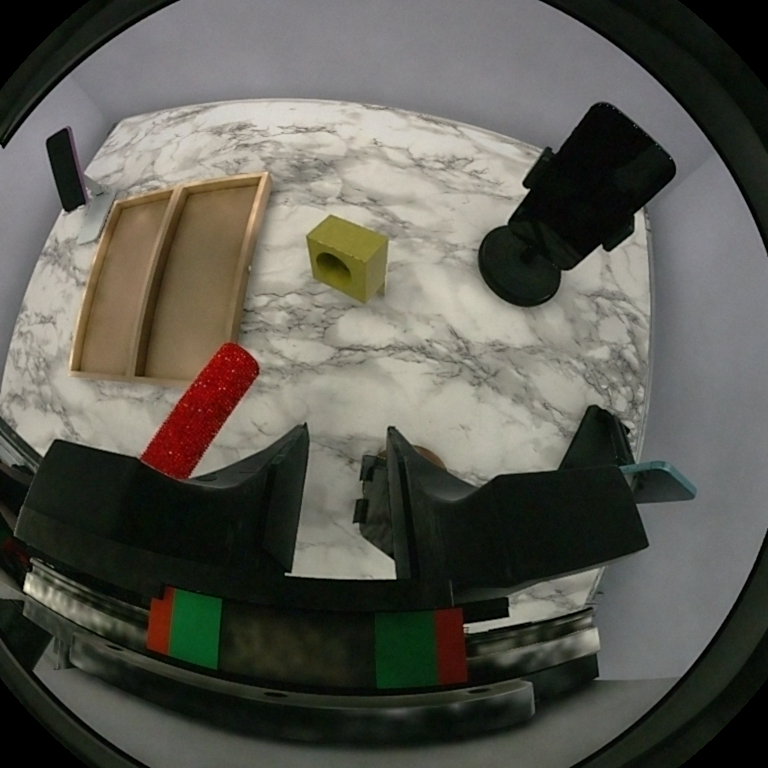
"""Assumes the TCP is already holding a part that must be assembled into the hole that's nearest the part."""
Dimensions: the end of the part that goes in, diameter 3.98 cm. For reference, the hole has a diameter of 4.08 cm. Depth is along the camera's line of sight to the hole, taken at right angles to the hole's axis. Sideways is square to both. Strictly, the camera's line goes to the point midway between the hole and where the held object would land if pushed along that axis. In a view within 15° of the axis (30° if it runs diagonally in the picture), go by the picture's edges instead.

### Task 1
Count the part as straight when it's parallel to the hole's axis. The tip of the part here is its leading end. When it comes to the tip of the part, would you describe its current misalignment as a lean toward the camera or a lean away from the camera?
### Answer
Away
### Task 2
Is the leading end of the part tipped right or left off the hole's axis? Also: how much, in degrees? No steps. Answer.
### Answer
1° left
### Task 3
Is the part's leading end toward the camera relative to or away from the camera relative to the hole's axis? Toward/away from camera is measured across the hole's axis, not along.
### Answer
Away
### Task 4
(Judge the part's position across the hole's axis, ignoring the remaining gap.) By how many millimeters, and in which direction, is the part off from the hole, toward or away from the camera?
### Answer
11.6 mm away from the camera
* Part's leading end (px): [242, 357]
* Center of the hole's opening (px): [333, 269]
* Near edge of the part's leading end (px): [247, 350]
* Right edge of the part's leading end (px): [260, 371]
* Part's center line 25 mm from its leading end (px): [224, 380]
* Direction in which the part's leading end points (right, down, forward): [0.41, -0.76, 0.50]
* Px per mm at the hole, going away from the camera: 0.6
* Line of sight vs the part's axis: 70°
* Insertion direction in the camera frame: [0.52, -0.78, 0.36]
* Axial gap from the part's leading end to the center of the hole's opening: 112.2 mm
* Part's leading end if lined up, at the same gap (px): [252, 362]
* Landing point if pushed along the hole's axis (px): [322, 267]
